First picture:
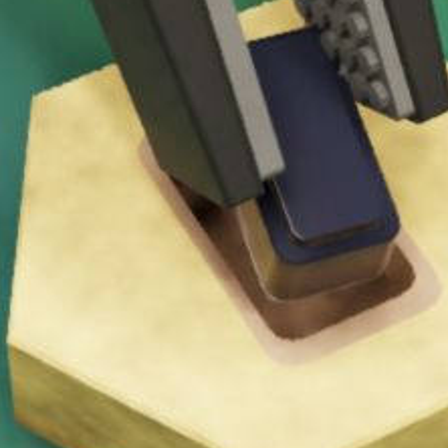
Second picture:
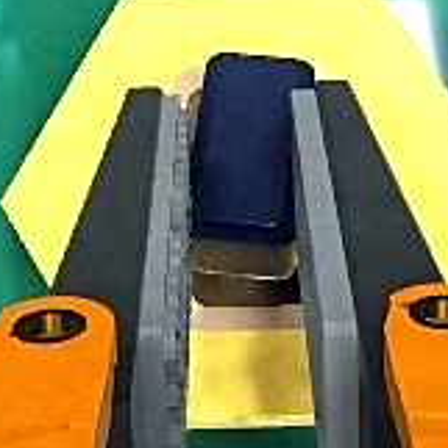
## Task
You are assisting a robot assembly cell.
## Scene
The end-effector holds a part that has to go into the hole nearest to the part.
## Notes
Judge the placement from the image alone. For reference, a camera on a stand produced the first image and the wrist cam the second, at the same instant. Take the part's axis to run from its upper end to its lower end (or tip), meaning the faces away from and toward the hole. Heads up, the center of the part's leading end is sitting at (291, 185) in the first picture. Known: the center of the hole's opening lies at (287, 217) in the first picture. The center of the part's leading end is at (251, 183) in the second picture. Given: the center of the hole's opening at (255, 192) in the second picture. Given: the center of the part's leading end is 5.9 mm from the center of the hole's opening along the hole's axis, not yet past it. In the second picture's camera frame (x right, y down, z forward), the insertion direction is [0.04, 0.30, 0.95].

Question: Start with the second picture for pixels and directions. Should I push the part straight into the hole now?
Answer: No. Tilt the part's upper end 14.4° down in the image, pivoting on its lower end. Twist it 8.8° counterclockwise, as seen from its upper end. Then guide it straight in.

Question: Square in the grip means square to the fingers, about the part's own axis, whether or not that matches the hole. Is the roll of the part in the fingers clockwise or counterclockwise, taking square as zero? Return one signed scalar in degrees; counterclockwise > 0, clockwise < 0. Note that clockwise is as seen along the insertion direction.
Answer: -9.3

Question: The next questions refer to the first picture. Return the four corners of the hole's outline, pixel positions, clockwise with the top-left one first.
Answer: (153, 154), (292, 96), (425, 283), (281, 348)

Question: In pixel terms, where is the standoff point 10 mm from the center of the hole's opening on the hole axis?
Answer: (288, 163)

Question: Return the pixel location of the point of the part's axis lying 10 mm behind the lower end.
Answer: (302, 146)

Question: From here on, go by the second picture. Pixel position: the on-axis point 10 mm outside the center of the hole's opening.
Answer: (253, 177)

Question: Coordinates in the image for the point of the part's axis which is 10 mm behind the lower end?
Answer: (249, 148)

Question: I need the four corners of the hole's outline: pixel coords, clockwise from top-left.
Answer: (185, 86), (316, 81), (327, 304), (190, 308)

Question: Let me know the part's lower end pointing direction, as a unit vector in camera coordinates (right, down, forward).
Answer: [0.04, 0.52, 0.85]

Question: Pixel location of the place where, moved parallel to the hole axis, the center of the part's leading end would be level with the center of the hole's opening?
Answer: (252, 191)

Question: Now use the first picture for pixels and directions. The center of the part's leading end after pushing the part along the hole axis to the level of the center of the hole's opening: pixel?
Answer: (290, 217)
